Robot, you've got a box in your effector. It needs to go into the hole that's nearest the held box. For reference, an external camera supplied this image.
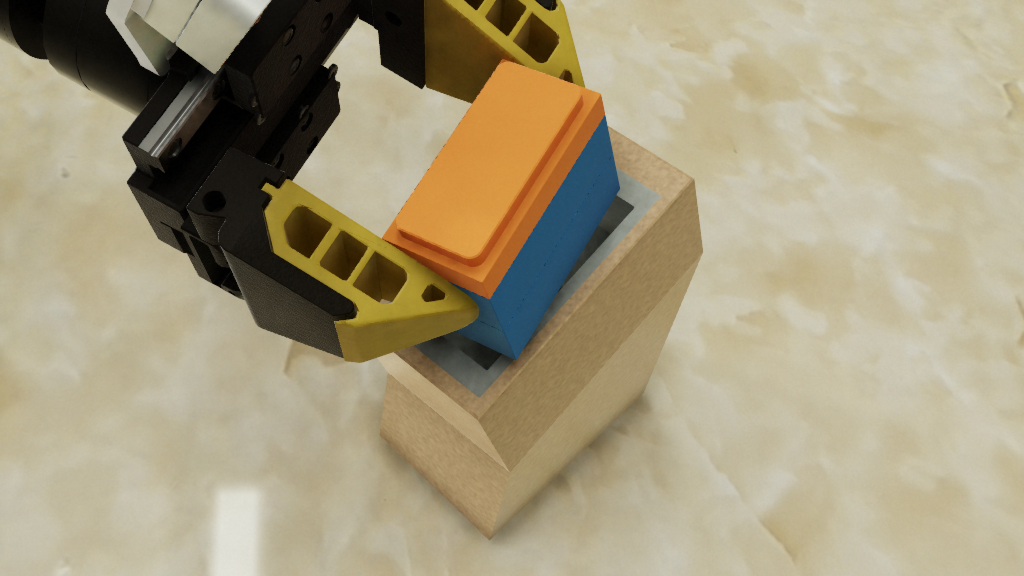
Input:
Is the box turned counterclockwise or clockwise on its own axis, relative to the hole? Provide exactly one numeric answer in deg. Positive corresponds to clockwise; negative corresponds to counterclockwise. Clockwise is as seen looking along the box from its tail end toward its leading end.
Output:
-12
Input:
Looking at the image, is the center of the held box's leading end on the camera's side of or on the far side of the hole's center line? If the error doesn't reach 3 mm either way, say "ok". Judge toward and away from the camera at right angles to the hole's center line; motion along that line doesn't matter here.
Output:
ok
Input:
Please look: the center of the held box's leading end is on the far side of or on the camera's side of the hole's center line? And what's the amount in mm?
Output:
camera's side, 2.4 mm
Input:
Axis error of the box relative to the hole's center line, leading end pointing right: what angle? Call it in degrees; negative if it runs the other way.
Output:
-1
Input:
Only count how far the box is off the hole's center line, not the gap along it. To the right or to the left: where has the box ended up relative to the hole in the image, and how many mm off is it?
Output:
To the right, 2.0 mm
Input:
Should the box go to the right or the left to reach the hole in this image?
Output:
The left
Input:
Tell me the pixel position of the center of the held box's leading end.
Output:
(524, 252)
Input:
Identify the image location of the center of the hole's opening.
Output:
(518, 256)
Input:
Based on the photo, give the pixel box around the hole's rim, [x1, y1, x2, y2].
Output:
[402, 150, 635, 370]
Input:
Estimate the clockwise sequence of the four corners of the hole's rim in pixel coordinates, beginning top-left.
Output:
(547, 150), (635, 207), (487, 370), (402, 304)
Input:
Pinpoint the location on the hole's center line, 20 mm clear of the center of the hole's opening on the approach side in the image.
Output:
(505, 223)
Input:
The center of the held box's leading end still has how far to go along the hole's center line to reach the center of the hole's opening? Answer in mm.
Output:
4.4 mm
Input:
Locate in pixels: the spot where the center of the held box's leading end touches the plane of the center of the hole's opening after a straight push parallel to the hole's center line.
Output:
(527, 259)
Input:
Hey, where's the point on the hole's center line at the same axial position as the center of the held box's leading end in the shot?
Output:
(515, 249)
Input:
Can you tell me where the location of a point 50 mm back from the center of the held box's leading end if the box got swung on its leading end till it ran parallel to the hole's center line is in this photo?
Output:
(489, 162)
